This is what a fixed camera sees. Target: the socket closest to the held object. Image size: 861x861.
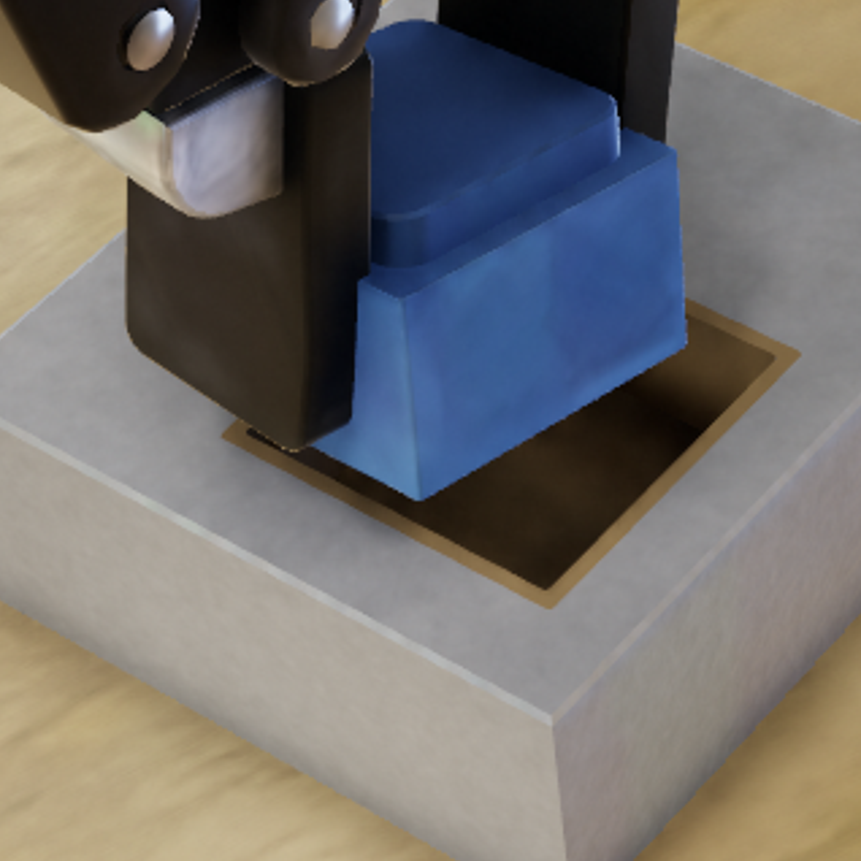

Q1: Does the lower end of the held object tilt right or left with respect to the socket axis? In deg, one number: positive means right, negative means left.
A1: -2

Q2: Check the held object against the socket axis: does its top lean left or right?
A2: Right

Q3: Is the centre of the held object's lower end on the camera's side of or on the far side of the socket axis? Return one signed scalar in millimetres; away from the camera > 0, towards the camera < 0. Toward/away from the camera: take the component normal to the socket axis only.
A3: -1

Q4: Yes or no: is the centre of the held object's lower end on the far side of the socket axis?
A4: No

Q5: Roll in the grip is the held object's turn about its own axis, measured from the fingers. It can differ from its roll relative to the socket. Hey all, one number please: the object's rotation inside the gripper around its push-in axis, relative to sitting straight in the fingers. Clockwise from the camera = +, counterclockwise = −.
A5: 2°

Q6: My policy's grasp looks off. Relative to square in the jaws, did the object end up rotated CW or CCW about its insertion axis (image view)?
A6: CW

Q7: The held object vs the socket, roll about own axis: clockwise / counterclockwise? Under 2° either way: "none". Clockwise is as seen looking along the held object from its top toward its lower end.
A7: Clockwise

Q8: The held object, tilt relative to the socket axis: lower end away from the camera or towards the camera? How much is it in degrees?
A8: Towards, 13°

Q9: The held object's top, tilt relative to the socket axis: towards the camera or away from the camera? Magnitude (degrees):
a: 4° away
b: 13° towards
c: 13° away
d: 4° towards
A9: c
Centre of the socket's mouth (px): (511, 394)
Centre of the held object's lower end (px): (427, 359)
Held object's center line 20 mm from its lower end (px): (408, 153)
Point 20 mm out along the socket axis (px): (493, 225)
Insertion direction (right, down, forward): [0.07, 0.66, 0.74]
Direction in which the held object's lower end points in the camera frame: [0.06, 0.82, 0.57]
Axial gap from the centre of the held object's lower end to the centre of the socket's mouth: 7 mm
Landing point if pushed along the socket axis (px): (434, 414)
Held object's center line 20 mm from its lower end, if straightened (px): (405, 185)
